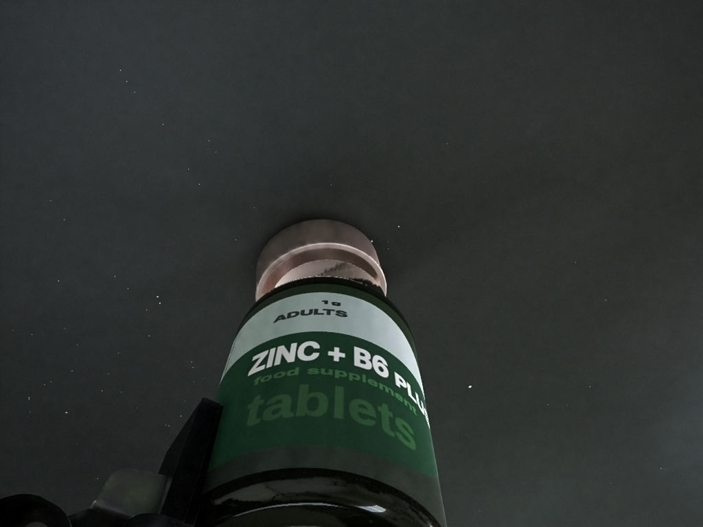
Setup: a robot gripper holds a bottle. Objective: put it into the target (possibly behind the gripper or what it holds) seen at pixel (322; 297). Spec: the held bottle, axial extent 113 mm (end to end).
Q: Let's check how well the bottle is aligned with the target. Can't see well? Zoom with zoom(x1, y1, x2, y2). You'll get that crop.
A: zoom(70, 117, 480, 527)
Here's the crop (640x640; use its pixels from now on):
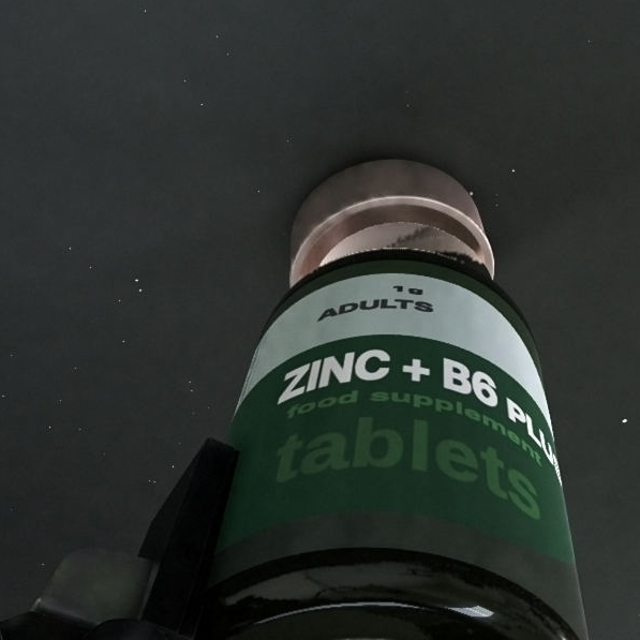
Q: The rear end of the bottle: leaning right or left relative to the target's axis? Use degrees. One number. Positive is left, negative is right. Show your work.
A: Leading end at (403, 305)
50 mm back along its center line: (393, 436)
If it were straight, that would be at (429, 463)
The difference has a component of 30.9 px left
At about 4.86 px/mm, that's 30.9 / 4.86 = 6.4 mm
Its rear end leans asin(6.4 / 50) = 7° that way, so its leading end points right
Answer: +7
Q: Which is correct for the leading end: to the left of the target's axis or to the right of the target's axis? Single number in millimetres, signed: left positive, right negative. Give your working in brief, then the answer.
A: Leading end at (403, 305), target at (393, 280)
Gap along the axis ≈ 6.8 mm
Pushed straight in, it lands at (400, 287)
Its miss has a component of 5.5 px right
Scale that way ≈ 3.83 px/mm
Offset = 5.5 / 3.83 = 1.4 mm
Answer: -1.4
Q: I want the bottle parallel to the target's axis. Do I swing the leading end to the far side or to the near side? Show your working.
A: If it were straight, the bottle would be seen about 42° from end-on
It's seen about 32° from end-on
Its rear end leans 42 - 32 = 10° to the near side, so its leading end points to the far side
Answer: near side
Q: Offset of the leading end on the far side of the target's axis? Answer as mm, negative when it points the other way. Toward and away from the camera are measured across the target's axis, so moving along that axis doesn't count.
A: +2.8
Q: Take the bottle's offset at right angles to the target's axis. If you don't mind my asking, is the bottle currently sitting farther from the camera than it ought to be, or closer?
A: farther
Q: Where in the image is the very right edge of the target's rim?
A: (486, 265)
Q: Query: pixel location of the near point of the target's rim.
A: (381, 204)
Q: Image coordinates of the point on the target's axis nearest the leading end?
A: (396, 297)
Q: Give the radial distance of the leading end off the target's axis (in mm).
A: 3.1
